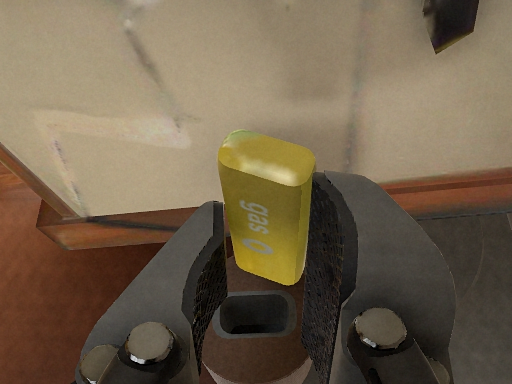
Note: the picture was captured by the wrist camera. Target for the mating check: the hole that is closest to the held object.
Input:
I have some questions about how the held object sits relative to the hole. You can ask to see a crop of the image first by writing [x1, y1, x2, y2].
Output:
[130, 130, 380, 380]
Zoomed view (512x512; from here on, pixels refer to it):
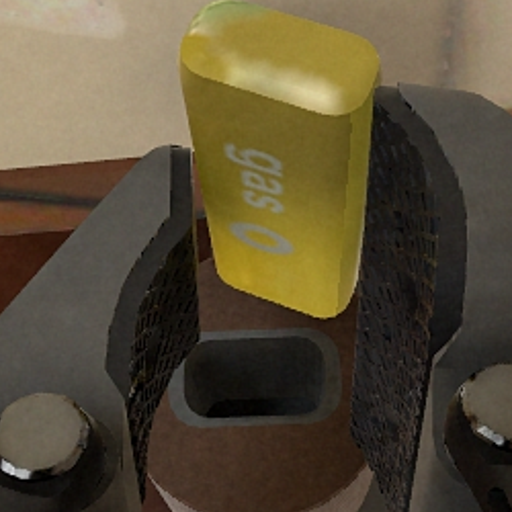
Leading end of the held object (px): (286, 274)
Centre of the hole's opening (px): (254, 376)
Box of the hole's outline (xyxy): [183, 336, 325, 418]
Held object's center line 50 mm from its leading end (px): (280, 106)
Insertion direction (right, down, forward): [0.04, 0.50, 0.87]
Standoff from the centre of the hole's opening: 13.6 mm
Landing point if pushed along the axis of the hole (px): (288, 305)
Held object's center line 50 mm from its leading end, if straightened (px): (279, 108)
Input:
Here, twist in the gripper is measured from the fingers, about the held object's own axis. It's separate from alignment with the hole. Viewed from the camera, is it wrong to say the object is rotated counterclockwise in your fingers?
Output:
Yes
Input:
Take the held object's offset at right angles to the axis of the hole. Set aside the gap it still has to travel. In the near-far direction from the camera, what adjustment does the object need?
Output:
Move it nearer the camera.
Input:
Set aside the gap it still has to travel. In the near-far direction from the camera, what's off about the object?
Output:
It's too far from the camera.
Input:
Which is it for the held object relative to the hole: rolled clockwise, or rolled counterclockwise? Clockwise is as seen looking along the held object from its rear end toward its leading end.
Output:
Clockwise
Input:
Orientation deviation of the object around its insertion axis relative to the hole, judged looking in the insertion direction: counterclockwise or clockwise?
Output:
clockwise
